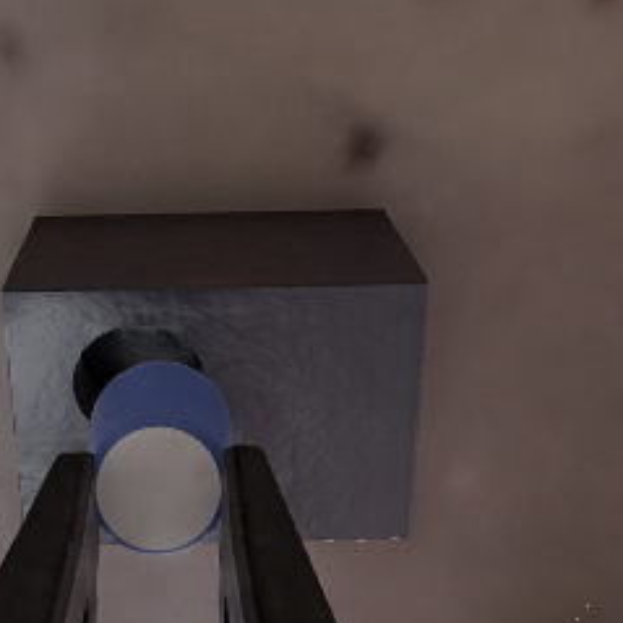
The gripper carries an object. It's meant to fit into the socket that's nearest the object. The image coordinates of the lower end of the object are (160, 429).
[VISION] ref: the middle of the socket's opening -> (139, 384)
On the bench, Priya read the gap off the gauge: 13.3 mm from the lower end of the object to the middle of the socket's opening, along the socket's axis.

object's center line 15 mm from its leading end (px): (158, 486)
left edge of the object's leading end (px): (90, 425)
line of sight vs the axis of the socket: 35°
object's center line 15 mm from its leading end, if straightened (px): (156, 513)
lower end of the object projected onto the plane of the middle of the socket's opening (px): (163, 372)
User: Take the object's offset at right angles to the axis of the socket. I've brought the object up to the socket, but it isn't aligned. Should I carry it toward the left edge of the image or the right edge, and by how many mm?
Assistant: The left edge, 4 mm
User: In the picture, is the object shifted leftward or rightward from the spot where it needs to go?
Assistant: It's shifted rightward.
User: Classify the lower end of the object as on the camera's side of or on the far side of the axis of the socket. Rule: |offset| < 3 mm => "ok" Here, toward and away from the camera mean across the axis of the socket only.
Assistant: ok
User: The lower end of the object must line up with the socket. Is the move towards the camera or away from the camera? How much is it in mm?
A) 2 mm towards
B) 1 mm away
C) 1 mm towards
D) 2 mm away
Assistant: D
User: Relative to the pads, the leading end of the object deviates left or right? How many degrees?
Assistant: 0°
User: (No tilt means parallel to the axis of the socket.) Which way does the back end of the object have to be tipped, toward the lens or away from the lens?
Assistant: Away from the lens
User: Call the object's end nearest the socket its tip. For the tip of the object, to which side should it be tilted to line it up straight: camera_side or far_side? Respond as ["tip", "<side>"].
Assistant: ["tip", "camera_side"]
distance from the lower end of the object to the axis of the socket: 4 mm
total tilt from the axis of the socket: 14°
